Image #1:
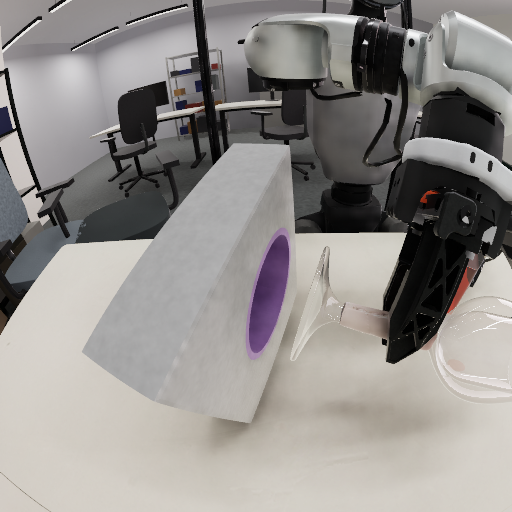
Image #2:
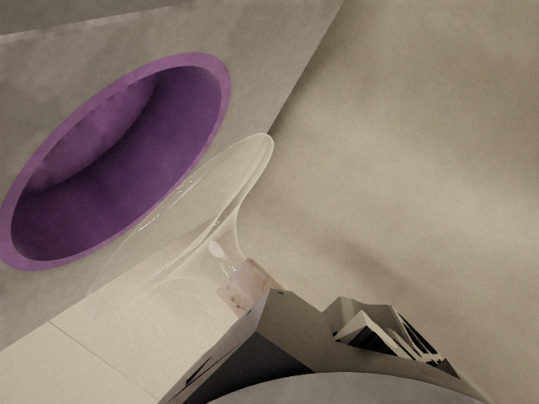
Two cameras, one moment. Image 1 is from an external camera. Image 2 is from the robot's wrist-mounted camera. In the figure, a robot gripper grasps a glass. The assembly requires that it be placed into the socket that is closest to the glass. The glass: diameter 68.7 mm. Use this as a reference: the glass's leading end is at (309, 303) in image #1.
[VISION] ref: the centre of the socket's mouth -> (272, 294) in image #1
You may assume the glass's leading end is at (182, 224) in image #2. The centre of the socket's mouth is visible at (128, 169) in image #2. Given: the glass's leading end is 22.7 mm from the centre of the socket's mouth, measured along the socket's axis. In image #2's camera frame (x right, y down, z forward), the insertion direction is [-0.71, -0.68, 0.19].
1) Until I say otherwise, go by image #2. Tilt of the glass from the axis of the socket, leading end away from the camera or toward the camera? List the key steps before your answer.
Leading end at (182, 224)
20 mm back along its center line: (234, 275)
If it were straight, that would be at (232, 276)
The difference has a component of 0.8 px away from the camera
At about 0.53 px/mm, that's 0.8 / 0.53 = 1.5 mm
Its tail end leans asin(1.5 / 20) = 4° that way, so its leading end points toward the camera
Final answer: Toward
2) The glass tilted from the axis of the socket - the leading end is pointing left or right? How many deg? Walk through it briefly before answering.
Leading end at (182, 224)
20 mm back along its center line: (234, 275)
If it were straight, that would be at (232, 276)
The difference has a component of 1.0 px right
At about 3.73 px/mm, that's 1.0 / 3.73 = 0.3 mm
Its tail end leans asin(0.3 / 20) = 1° that way, so its leading end points left
Final answer: Left, 1 deg
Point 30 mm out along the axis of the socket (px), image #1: (322, 305)
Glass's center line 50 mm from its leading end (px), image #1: (390, 326)
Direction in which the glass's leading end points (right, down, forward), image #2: [-0.72, -0.69, 0.11]
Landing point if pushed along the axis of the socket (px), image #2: (128, 169)
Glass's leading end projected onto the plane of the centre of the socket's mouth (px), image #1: (272, 295)
